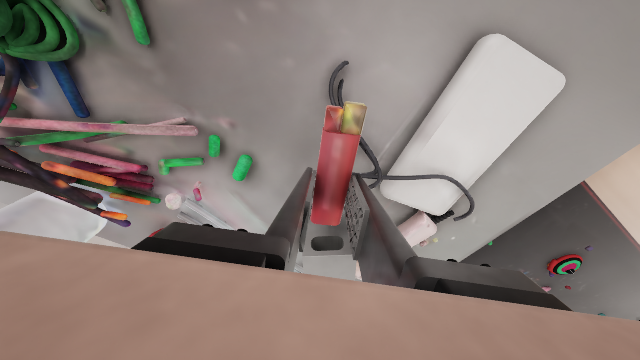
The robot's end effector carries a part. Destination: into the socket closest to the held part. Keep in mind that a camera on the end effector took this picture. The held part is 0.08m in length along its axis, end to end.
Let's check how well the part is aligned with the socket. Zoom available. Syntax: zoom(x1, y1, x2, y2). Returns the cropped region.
zoom(210, 100, 370, 260)
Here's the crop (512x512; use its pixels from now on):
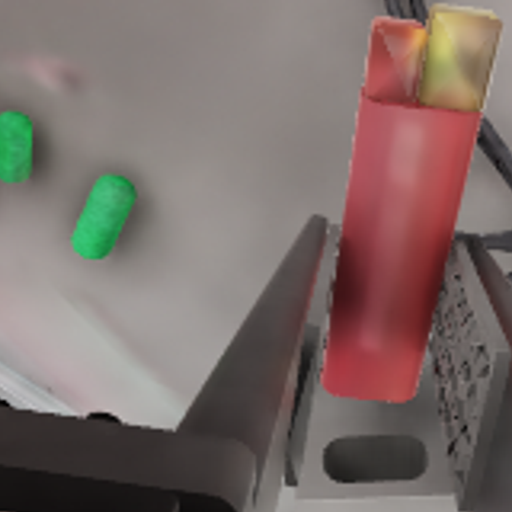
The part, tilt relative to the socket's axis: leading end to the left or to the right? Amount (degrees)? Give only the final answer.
left, 9°
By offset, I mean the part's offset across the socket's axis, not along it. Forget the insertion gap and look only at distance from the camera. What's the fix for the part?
Move it toward the camera.
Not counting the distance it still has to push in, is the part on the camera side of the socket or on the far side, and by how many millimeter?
On the far side, 5 mm.
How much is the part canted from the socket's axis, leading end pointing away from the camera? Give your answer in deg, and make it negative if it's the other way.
0
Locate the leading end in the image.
(368, 385)
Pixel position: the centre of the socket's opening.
(375, 457)
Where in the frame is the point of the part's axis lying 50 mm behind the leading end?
(406, 179)
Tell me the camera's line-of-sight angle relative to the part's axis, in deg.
48°
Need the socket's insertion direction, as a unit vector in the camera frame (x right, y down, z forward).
[0.03, 0.86, 0.52]
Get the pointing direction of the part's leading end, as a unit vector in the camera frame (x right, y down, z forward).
[-0.13, 0.85, 0.51]
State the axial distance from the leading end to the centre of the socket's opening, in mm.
17 mm
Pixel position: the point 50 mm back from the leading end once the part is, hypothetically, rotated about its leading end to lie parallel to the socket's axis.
(362, 177)
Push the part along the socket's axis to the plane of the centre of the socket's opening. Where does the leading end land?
(369, 440)
